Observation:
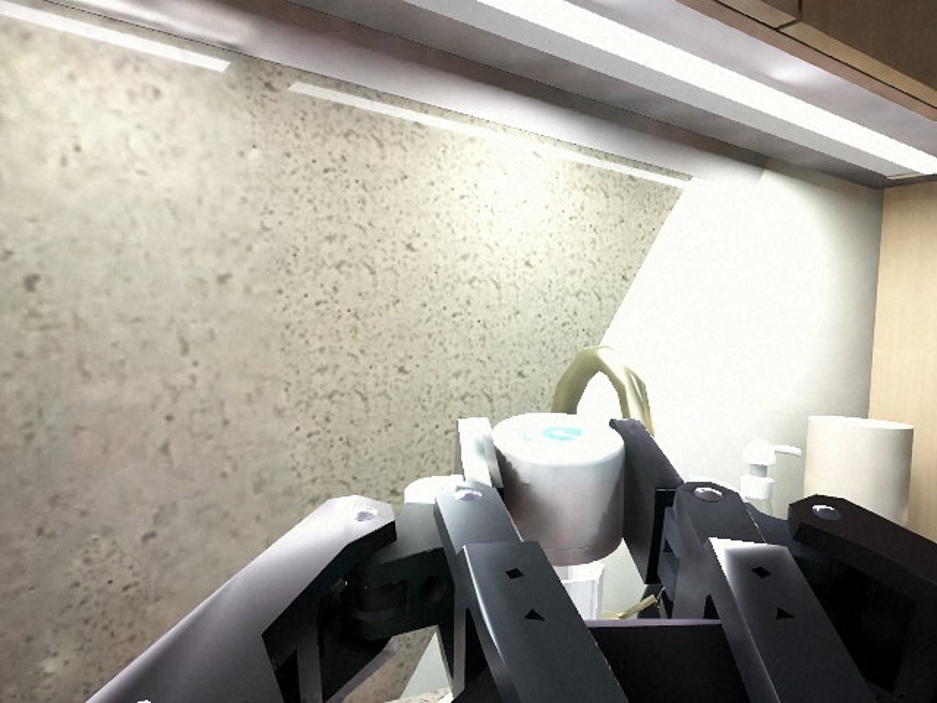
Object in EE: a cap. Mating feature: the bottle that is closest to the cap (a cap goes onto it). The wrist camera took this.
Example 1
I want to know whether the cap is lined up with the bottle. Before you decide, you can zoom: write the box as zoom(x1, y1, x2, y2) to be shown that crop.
zoom(440, 410, 700, 670)
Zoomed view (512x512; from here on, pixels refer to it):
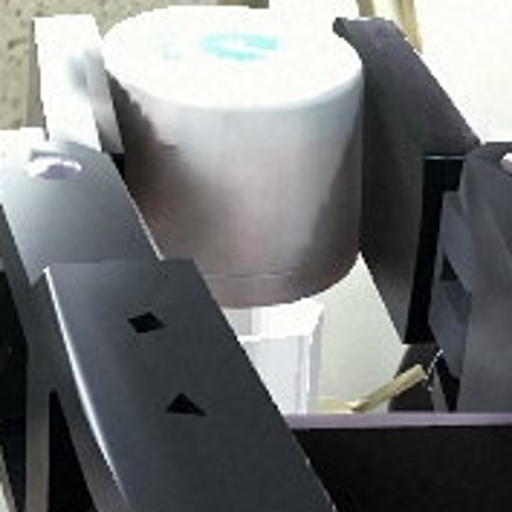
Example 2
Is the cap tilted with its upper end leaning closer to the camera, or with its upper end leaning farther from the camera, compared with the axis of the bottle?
closer
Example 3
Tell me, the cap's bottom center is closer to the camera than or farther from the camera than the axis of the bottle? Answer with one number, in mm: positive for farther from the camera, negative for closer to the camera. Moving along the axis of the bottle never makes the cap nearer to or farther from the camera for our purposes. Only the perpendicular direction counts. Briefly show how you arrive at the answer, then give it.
Bottom at (218,232), bottle at (210,302)
Gap along the axis ≈ 8.5 mm
Pushed straight on, it lands at (213,304)
Its miss has a component of 1.4 px closer to the camera
Scale that way ≈ 2.6 px/mm
Offset = 1.4 / 2.6 = 0.5 mm
=> -0.5
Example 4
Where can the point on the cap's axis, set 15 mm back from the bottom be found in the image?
(226,116)
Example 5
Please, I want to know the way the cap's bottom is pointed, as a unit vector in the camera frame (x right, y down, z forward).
[-0.03, 0.96, 0.27]
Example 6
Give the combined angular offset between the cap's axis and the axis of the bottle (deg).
15
